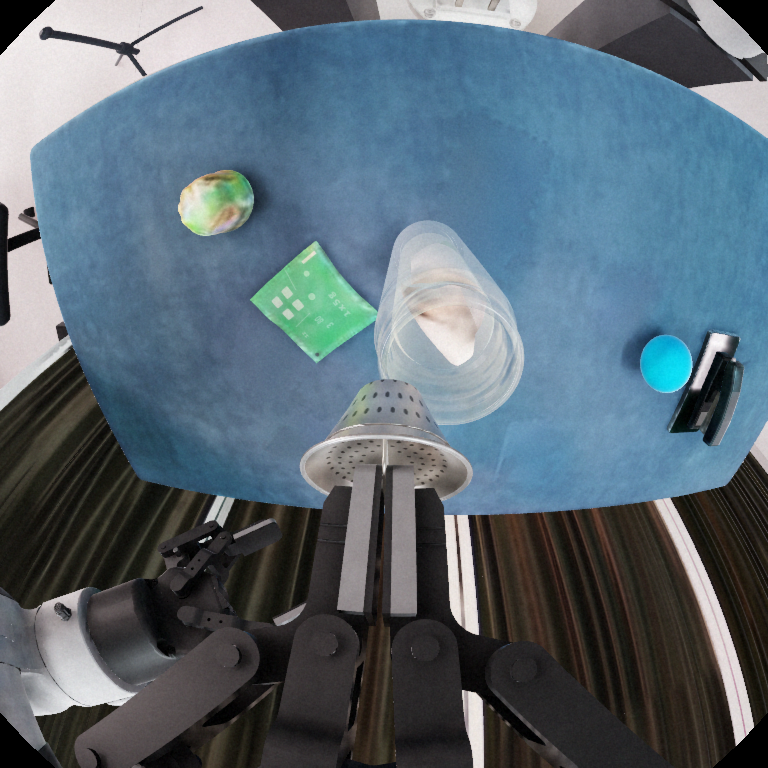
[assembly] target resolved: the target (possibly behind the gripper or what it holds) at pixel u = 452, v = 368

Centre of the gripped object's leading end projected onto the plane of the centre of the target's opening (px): [393, 363]
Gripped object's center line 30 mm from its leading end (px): [385, 490]
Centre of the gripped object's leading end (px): [389, 399]
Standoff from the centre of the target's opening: 22.7 mm
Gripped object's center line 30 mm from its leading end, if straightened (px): [382, 471]
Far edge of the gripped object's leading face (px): [393, 418]
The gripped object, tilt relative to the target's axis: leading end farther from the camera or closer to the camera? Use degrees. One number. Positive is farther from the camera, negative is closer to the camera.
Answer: -17
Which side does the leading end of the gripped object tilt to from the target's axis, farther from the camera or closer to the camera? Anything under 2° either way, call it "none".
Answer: Closer
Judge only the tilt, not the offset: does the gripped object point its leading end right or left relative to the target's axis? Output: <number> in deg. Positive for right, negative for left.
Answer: 1
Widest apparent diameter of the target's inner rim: 131 px
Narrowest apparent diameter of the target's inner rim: 113 px
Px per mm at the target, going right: 2.7
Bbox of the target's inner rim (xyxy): [386, 306, 516, 420]
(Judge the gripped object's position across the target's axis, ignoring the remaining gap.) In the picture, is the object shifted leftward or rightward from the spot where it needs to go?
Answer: It's shifted leftward.
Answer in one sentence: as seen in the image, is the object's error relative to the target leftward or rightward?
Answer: Its error is leftward.
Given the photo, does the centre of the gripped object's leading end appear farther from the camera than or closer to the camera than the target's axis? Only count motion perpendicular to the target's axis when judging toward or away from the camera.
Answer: Closer
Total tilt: 17°
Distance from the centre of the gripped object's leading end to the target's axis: 22.0 mm
